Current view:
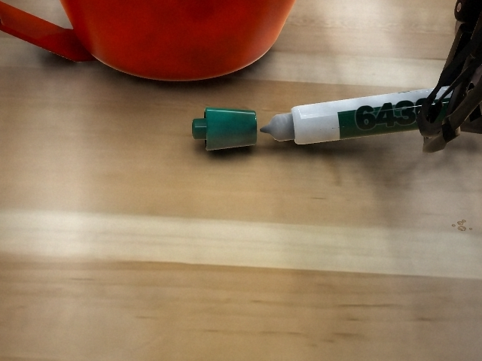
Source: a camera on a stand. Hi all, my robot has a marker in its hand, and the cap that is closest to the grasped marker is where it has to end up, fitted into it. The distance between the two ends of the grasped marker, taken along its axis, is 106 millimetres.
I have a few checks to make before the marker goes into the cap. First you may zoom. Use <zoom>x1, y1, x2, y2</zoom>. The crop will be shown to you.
<zoom>210, 50, 360, 200</zoom>
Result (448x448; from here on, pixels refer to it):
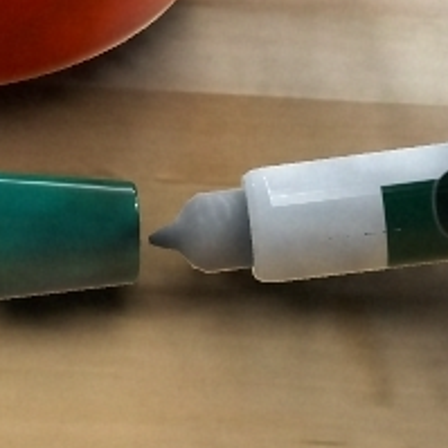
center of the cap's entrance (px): [134, 232]
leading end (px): [149, 240]
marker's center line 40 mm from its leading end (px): [414, 206]
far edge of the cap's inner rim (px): [129, 232]
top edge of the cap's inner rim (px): [133, 185]
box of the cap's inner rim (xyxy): [129, 185, 140, 278]
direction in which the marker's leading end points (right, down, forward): [-0.99, 0.13, 0.01]
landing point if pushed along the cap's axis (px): [133, 240]

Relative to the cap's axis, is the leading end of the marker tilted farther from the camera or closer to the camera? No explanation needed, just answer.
farther

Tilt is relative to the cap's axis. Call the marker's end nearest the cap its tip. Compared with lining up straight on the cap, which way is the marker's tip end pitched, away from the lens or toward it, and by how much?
Away from the lens, 6°

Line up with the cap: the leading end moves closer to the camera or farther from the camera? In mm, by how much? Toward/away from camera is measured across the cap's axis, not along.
Can't tell exactly from this view: probably between 11.0 mm closer and 2.0 mm farther. A closer look or another angle would help.

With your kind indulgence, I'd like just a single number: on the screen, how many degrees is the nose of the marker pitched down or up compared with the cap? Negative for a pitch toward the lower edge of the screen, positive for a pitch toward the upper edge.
-6°
